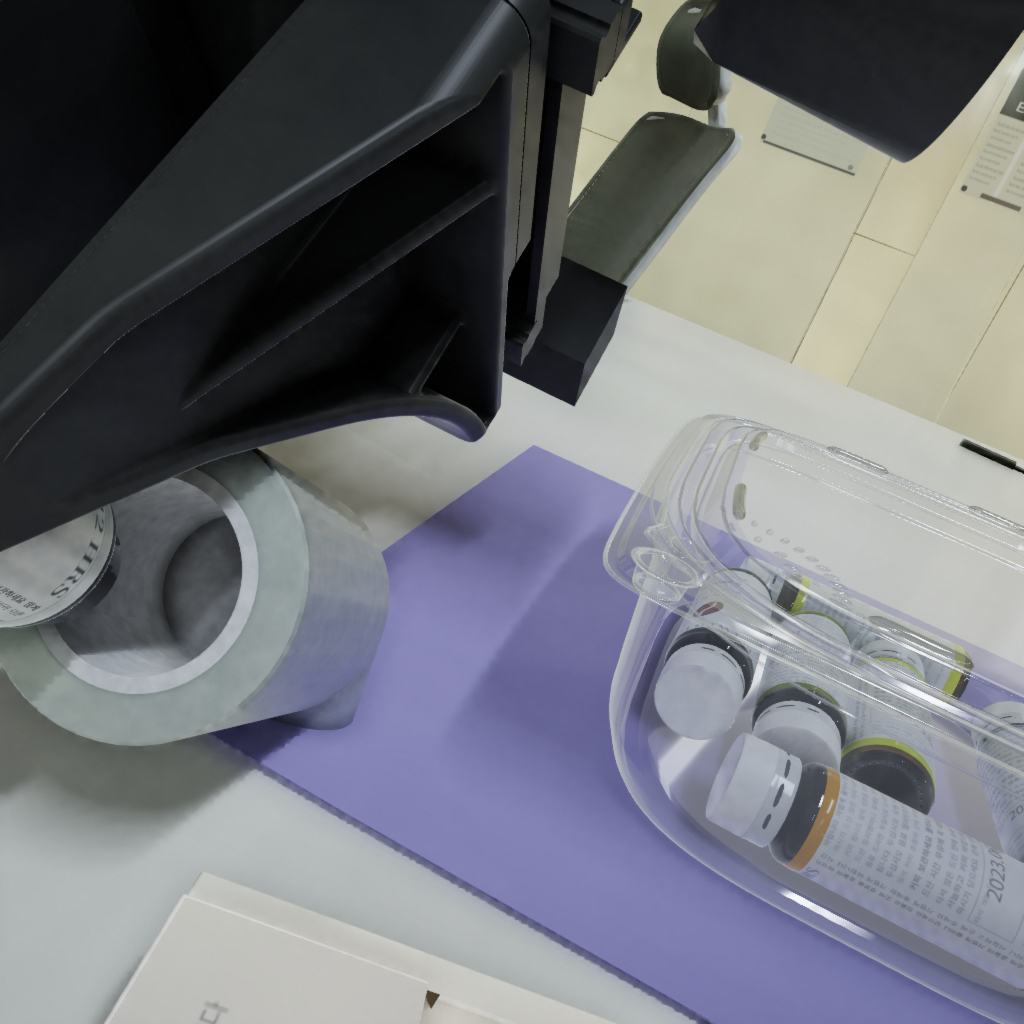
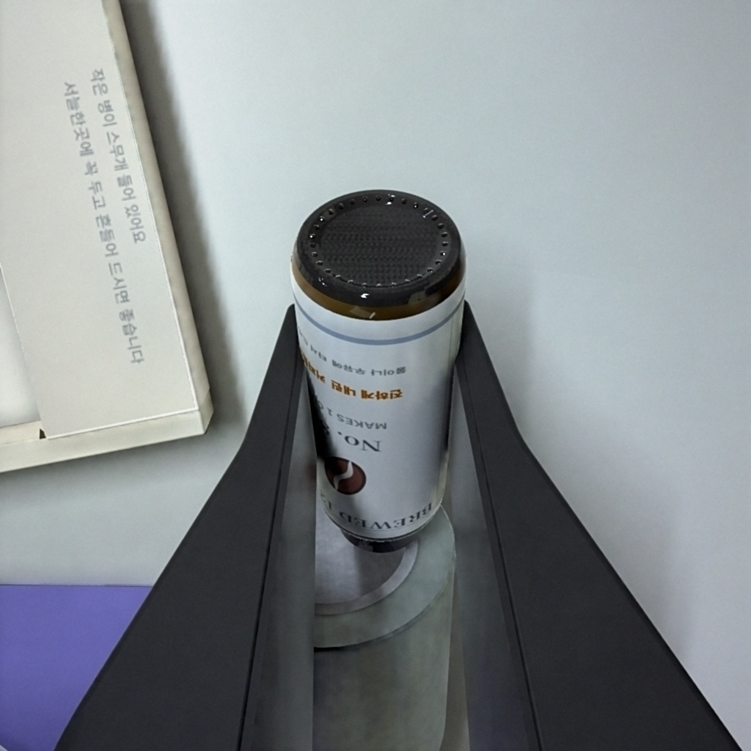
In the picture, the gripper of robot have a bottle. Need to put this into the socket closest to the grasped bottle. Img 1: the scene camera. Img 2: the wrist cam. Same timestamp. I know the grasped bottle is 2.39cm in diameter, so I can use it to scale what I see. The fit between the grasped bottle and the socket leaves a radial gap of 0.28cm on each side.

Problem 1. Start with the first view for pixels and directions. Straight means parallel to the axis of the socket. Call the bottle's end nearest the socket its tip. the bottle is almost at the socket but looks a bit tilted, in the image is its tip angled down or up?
its tip is angled down.

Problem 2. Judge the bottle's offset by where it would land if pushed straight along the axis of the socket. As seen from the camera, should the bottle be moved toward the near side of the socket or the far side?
near

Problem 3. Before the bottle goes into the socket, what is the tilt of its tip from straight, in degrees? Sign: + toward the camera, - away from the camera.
-4°
